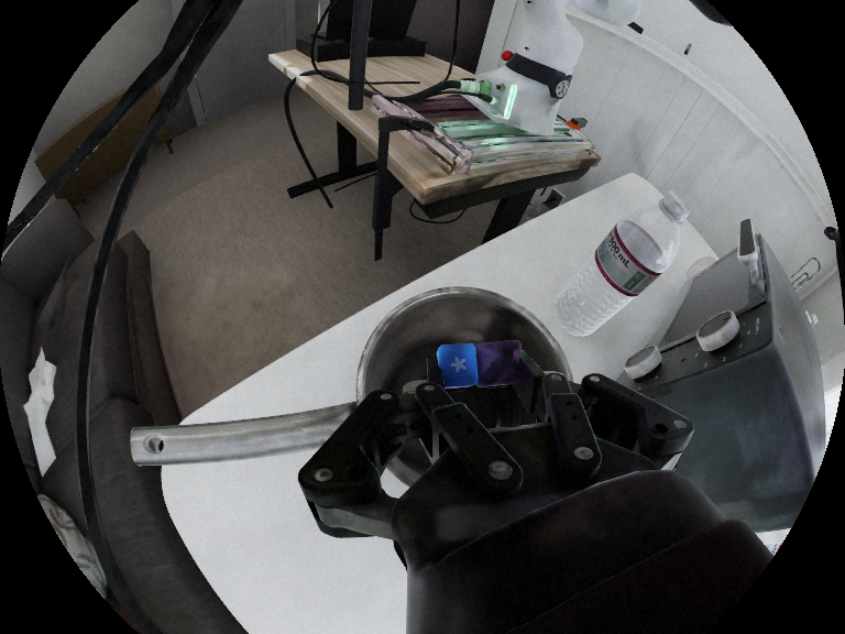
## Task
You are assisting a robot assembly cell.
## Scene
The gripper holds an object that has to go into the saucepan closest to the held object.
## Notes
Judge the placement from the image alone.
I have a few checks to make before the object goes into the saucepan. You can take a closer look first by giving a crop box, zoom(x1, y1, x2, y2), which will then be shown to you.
zoom(270, 180, 700, 610)
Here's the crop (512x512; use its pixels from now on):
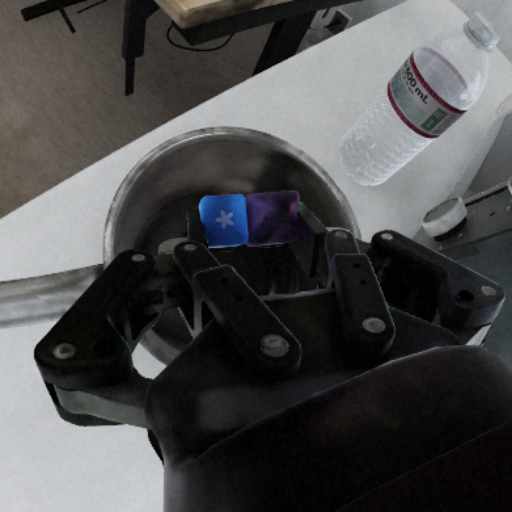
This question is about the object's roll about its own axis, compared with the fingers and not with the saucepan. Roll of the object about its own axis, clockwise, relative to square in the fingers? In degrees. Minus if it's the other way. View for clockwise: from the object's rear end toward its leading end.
-1
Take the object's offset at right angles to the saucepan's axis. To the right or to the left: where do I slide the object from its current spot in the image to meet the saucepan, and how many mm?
To the right, 6 mm
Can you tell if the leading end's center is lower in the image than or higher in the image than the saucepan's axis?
higher
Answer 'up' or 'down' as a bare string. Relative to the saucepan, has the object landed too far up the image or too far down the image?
up
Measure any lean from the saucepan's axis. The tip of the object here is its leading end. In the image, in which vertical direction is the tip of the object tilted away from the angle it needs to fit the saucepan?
Up
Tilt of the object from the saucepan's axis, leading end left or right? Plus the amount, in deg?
8 degrees right
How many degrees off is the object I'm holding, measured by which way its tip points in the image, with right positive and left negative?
8°
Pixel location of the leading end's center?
(241, 225)
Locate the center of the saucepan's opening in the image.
(248, 245)
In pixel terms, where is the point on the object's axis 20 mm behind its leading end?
(248, 220)
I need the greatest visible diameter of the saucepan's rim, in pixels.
255
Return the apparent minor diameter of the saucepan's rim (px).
239
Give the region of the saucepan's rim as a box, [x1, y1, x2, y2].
[111, 131, 359, 379]
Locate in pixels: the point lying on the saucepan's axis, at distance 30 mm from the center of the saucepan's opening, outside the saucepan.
(268, 227)
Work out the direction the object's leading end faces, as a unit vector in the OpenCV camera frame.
[0.00, 0.30, 0.95]
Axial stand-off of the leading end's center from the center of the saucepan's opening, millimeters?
8 mm
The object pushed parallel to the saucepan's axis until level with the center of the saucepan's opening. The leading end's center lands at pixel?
(237, 230)
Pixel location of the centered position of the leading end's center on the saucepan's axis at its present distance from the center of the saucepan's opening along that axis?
(253, 240)
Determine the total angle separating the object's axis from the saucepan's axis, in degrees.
14
